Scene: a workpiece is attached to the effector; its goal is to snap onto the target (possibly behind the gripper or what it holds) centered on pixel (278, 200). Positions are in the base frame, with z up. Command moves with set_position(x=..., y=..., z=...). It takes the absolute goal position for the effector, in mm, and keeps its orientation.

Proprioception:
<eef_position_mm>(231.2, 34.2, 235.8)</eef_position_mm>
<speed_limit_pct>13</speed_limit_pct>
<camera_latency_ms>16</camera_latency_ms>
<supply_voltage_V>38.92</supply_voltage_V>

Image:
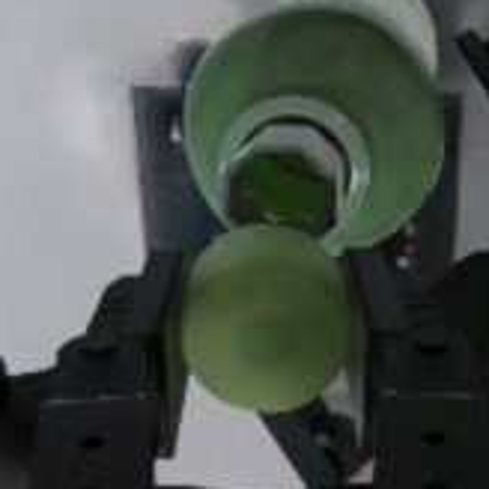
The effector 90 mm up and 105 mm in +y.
set_position(x=231.2, y=139.2, z=325.8)
